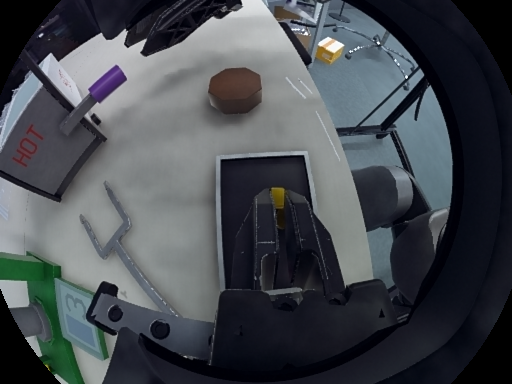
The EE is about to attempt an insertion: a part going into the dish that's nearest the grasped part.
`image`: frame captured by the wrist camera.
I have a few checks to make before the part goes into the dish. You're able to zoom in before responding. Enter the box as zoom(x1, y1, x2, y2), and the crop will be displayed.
zoom(190, 74, 500, 384)
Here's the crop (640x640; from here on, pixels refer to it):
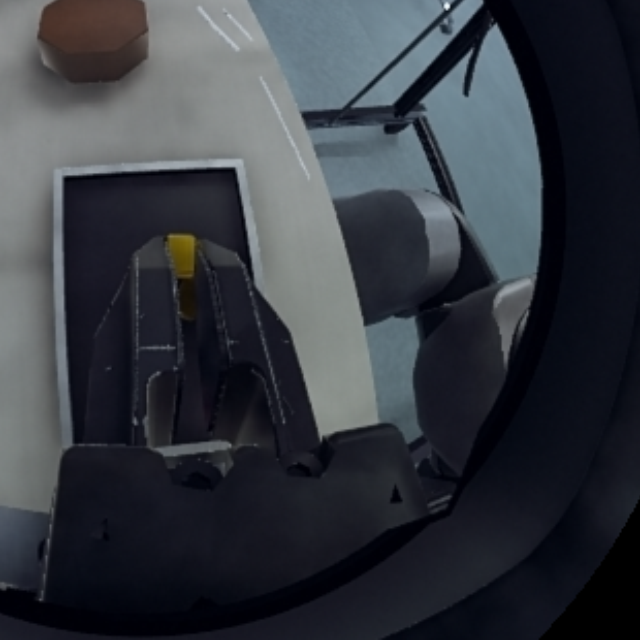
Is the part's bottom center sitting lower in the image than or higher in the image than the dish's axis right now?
higher
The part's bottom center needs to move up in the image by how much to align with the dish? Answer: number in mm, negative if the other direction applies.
-11
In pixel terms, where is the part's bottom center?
(179, 258)
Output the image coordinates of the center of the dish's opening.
(162, 301)
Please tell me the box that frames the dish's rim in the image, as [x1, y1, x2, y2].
[61, 165, 270, 452]
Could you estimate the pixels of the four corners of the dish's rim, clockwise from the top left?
(61, 175), (236, 165), (270, 433), (71, 452)
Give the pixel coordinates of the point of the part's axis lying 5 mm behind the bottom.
(180, 256)
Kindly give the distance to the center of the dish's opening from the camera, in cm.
11.5 cm
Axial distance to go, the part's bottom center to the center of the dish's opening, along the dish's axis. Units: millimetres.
Unclear from nearly end-on: roughly 3 to 16 mm. A look from the side would help.
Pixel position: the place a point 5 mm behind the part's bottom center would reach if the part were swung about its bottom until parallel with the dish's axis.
(181, 254)
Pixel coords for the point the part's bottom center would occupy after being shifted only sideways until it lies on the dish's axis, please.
(163, 298)
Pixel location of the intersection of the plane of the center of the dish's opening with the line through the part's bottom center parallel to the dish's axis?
(177, 263)
